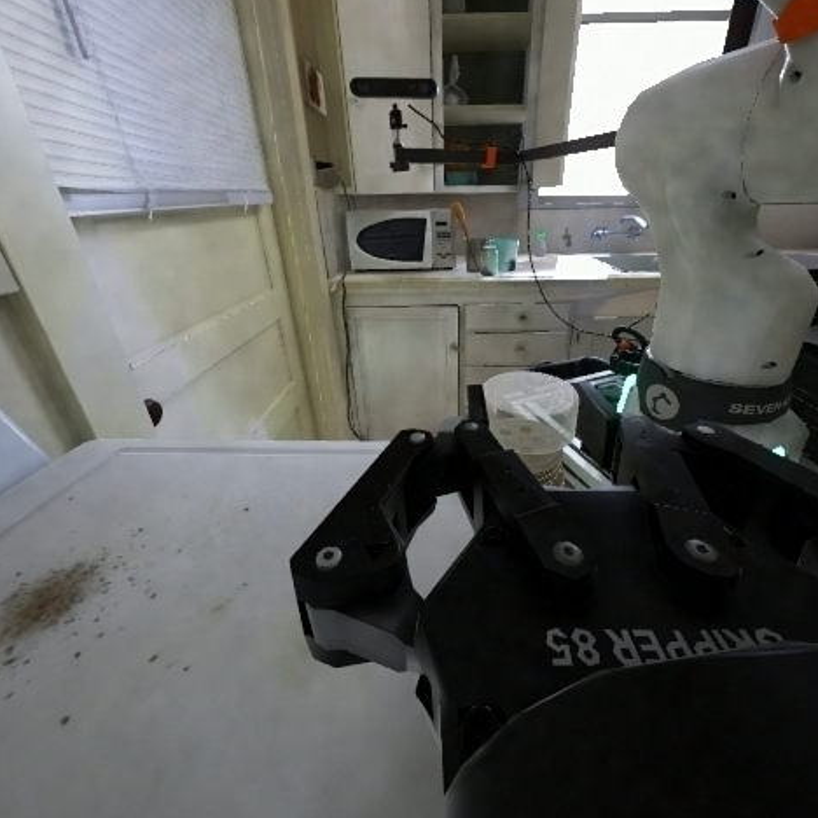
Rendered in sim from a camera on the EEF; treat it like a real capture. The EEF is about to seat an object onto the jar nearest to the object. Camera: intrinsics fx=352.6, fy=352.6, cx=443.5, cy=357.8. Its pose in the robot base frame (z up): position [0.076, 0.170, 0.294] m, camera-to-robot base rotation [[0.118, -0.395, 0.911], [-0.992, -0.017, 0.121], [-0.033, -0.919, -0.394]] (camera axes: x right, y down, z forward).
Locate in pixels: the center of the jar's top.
(520, 439)

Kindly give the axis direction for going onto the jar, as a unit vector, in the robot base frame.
[0.00, 0.00, -1.00]

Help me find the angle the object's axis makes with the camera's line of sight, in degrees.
56°

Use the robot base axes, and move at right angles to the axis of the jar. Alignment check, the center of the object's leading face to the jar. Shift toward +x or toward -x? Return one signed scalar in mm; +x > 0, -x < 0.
0.4

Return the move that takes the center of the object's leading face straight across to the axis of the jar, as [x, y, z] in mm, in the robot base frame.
[0.4, 2.2, 0.0]

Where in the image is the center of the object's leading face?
(526, 424)

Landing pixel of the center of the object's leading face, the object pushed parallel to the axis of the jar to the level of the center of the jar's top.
(525, 439)

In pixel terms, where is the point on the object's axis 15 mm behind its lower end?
(528, 397)

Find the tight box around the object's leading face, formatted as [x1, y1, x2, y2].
[480, 401, 574, 454]

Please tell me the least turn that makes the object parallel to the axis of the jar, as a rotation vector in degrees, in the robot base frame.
[0, 0, 0]

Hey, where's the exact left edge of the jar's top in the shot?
(479, 434)

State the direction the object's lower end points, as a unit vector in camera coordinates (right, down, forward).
[0.04, 0.92, 0.39]

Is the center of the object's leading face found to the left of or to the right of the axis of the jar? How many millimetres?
Right, 2.3 mm
